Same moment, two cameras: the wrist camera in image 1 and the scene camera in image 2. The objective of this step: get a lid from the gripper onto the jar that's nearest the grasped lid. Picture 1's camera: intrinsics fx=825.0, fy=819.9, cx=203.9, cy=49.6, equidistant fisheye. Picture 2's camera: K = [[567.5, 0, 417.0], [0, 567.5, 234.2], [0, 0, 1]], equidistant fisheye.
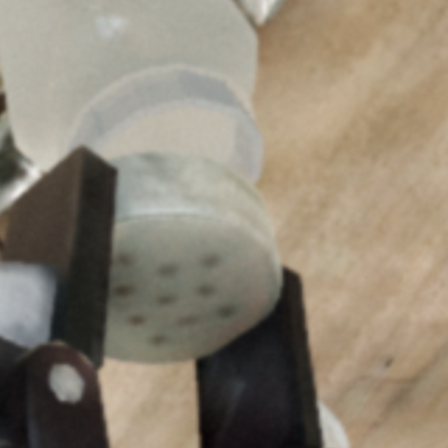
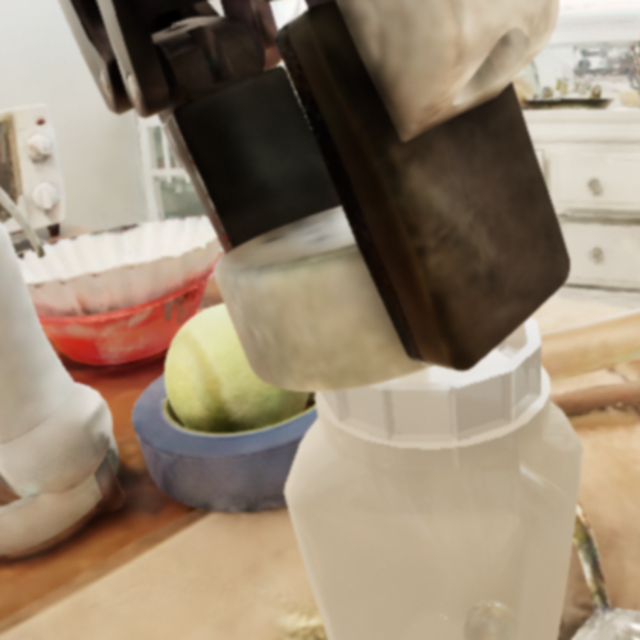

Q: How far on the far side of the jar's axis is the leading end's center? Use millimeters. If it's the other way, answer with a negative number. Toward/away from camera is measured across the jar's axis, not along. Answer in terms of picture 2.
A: -6.7
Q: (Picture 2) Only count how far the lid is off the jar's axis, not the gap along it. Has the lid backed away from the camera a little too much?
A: No
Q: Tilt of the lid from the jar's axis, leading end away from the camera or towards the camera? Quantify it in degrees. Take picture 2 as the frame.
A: 3 degrees towards
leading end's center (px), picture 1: (156, 232)
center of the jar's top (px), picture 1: (173, 177)
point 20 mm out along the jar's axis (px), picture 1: (208, 255)
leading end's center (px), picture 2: (387, 323)
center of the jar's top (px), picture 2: (428, 335)
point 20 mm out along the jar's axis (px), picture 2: (419, 209)
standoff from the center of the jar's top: 5.4 mm
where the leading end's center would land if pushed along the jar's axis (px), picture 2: (390, 357)
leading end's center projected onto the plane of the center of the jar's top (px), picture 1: (149, 212)
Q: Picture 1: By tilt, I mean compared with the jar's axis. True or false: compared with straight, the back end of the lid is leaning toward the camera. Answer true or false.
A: true
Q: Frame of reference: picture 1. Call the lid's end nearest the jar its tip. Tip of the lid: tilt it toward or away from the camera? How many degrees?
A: Toward, 4°
